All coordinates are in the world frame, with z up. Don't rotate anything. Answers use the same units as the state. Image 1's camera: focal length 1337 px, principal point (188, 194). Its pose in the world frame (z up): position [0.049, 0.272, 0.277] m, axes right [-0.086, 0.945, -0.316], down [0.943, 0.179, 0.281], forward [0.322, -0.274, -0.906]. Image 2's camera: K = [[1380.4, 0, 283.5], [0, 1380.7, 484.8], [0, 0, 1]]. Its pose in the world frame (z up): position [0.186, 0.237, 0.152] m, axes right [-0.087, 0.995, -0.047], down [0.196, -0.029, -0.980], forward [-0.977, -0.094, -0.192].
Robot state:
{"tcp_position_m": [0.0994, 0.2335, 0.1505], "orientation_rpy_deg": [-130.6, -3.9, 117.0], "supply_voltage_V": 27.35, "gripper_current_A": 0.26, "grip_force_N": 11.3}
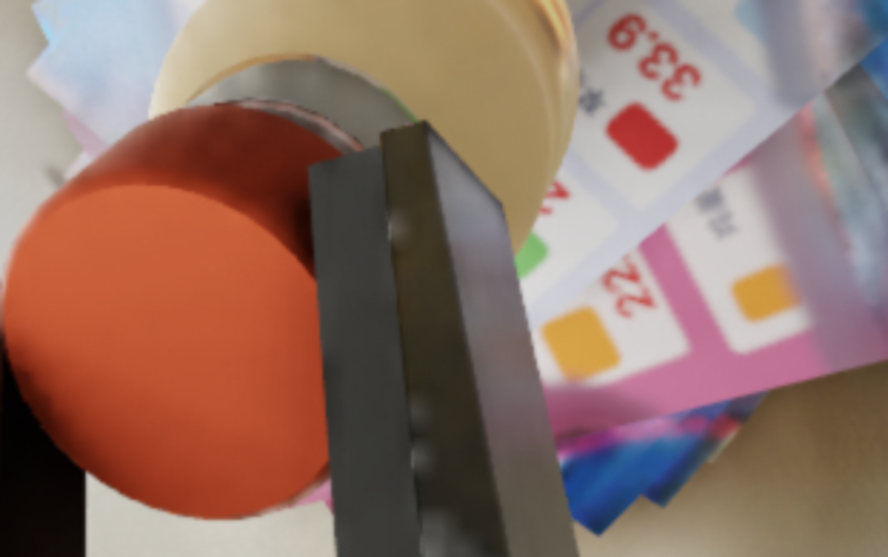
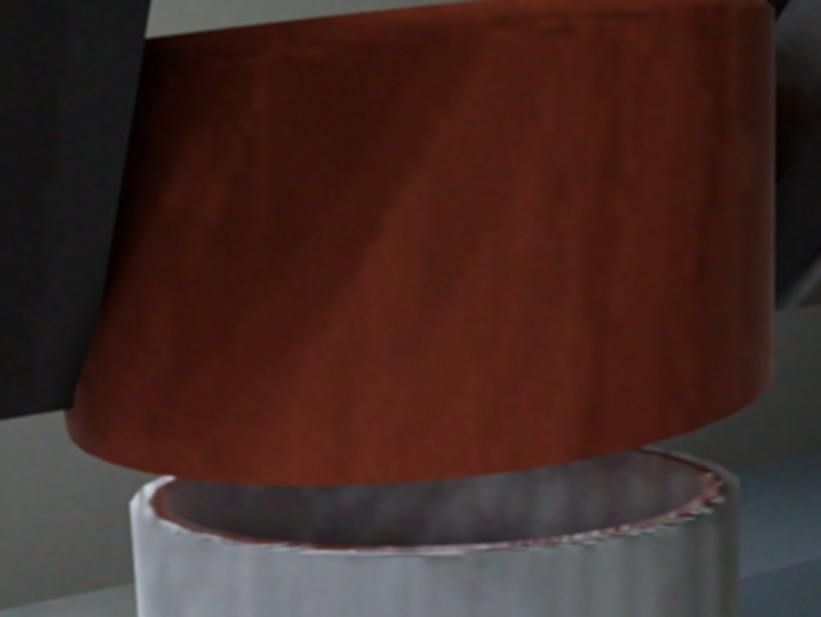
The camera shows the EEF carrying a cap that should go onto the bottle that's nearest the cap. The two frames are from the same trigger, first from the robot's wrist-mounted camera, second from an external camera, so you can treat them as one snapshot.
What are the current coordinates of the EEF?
[0.0994, 0.2335, 0.1505]
